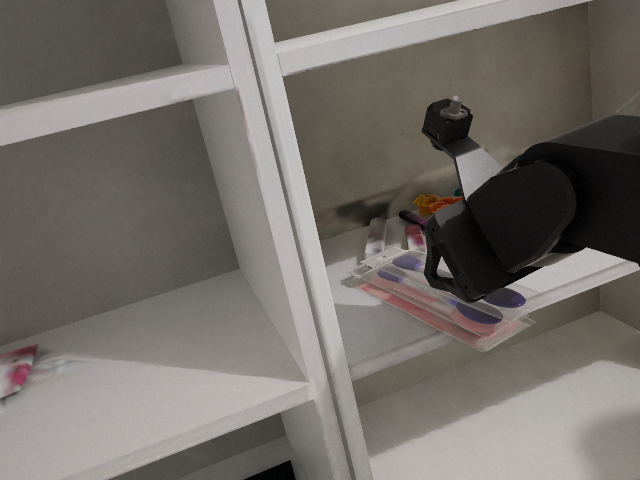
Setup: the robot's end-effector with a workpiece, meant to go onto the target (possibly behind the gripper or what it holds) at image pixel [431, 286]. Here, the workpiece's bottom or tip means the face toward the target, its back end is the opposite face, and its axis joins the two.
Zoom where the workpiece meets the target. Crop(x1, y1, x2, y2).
crop(300, 140, 550, 390)
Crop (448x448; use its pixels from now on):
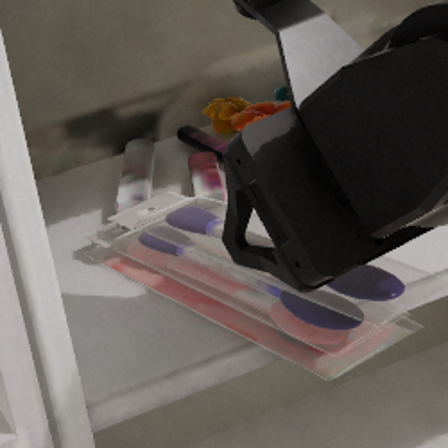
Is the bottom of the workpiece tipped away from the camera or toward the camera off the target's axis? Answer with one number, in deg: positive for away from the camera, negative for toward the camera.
-1
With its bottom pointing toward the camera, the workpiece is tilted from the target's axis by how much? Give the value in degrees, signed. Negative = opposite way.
+1
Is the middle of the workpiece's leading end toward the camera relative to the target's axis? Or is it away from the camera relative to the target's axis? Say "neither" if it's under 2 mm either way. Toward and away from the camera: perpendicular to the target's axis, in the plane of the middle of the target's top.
Away
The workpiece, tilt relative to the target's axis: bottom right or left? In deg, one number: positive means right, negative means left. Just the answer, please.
+1
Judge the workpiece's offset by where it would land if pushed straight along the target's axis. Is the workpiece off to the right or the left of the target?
It's off to the right.
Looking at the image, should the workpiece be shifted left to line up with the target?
Yes
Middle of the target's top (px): (235, 262)
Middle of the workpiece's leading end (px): (251, 249)
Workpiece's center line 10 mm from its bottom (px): (248, 231)
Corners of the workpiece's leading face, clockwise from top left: (107, 221), (169, 193), (443, 287), (369, 330)
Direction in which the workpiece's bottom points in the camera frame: [0.22, 0.92, 0.34]
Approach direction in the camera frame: [0.21, 0.91, 0.35]
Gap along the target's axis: 2.9 mm
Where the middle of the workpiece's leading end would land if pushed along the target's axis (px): (252, 254)
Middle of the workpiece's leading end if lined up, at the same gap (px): (234, 256)
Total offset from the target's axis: 10.1 mm
